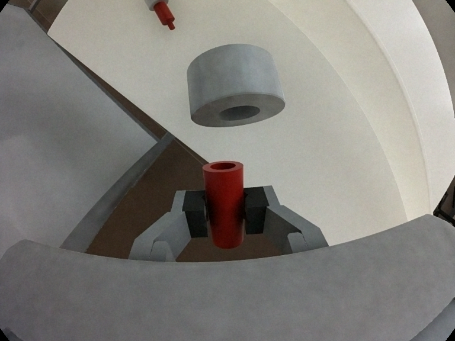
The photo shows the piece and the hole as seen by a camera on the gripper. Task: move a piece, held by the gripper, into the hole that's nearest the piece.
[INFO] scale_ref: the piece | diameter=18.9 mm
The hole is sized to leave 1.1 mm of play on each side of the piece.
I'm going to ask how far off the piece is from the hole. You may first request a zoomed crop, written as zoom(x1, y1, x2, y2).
zoom(80, 20, 350, 290)
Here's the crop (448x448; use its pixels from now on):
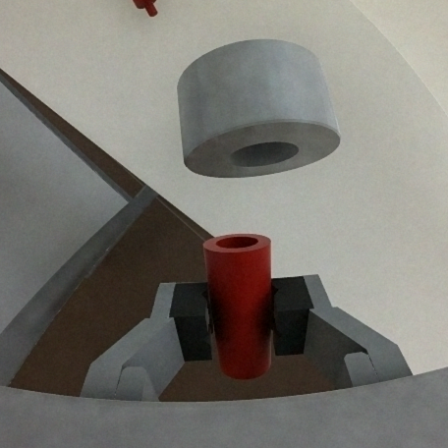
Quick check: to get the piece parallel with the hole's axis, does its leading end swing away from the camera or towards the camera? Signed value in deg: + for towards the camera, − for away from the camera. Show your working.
If it were straight, the piece would be seen about 86° from end-on
It's seen about 106° from end-on
Its back end leans 106 - 86 = 20° away from the camera, so its leading end points towards the camera
So: -20
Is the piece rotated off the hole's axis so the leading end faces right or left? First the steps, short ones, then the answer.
Leading end at (236, 242)
30 mm back along its center line: (243, 334)
If it were straight, that would be at (252, 346)
The difference has a component of 9.6 px left
At about 3.33 px/mm, that's 9.6 / 3.33 = 2.9 mm
Its back end leans asin(2.9 / 30) = 6° that way, so its leading end points right
So: Right
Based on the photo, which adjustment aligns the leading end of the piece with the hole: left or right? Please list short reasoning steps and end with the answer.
Leading end at (236, 242), hole at (263, 155)
Gap along the axis ≈ 24.1 mm
Pushed straight in, it lands at (225, 159)
Its miss has a component of 38.4 px left
Scale that way ≈ 3.44 px/mm
Offset = 38.4 / 3.44 = 11.2 mm
So: Right
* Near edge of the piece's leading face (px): (234, 252)
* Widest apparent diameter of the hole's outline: 72 px
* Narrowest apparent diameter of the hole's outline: 23 px
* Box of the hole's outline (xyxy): [228, 141, 298, 166]
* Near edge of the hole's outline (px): (263, 142)
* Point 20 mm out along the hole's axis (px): (274, 222)
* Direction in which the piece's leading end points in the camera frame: [-0.05, -0.95, -0.29]
